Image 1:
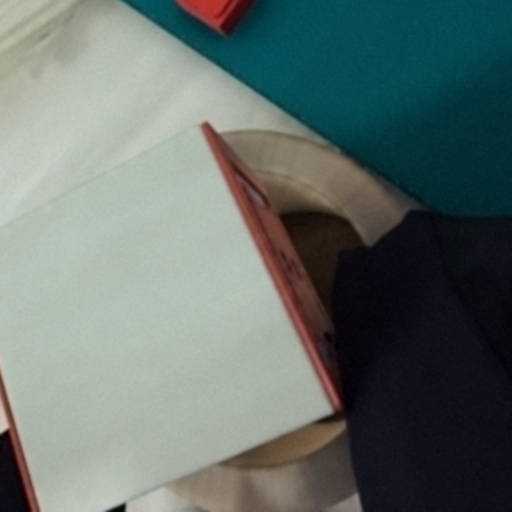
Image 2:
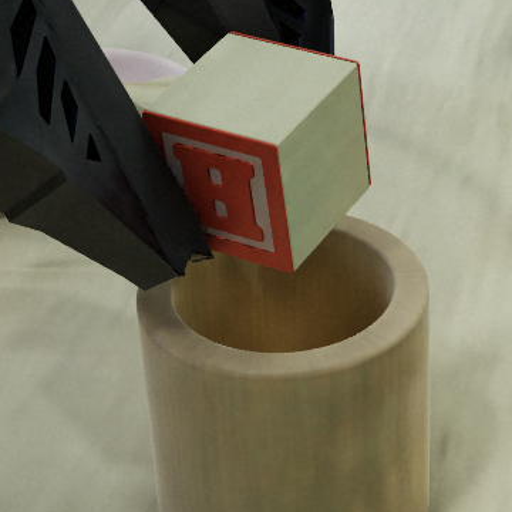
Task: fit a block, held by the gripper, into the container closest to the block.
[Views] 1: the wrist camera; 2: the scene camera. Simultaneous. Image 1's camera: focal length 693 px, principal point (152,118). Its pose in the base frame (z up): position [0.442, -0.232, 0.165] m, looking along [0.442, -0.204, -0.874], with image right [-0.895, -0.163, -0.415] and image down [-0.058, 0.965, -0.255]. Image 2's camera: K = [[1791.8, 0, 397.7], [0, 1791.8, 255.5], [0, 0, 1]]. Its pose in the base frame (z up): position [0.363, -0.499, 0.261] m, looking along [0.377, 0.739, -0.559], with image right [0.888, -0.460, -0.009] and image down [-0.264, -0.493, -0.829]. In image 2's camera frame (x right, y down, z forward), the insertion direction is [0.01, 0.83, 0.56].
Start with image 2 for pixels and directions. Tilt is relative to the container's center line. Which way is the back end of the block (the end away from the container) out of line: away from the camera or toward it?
Toward it

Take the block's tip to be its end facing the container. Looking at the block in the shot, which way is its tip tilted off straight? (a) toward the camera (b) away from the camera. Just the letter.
b

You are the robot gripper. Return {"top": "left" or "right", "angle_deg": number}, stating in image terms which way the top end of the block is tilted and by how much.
{"top": "left", "angle_deg": 3.8}

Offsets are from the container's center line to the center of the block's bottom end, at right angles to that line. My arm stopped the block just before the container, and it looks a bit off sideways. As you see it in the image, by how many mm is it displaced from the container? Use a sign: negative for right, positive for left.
+1.9 mm

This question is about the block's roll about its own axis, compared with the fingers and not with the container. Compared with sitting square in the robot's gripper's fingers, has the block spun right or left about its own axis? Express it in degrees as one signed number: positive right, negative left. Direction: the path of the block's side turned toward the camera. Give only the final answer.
-0.3

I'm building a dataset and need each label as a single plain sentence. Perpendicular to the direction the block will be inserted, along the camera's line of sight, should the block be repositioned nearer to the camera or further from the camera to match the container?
It should be repositioned nearer to the camera.

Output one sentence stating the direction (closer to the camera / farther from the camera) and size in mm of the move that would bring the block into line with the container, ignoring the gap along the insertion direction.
Move it 1.2 mm closer to the camera.
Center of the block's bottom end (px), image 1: (204,324)
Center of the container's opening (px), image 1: (236,310)
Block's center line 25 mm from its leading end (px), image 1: (140,319)
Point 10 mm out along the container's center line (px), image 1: (214,309)
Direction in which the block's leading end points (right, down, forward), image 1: [0.33, 0.29, 0.90]
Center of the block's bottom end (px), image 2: (269,210)
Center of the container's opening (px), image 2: (283,284)
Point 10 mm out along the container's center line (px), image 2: (280,242)
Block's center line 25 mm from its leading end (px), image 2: (254,103)
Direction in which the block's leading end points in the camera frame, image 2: [0.07, 0.78, 0.62]
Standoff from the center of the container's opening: 16.7 mm
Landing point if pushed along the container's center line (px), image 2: (273,281)
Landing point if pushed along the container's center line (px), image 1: (242,323)
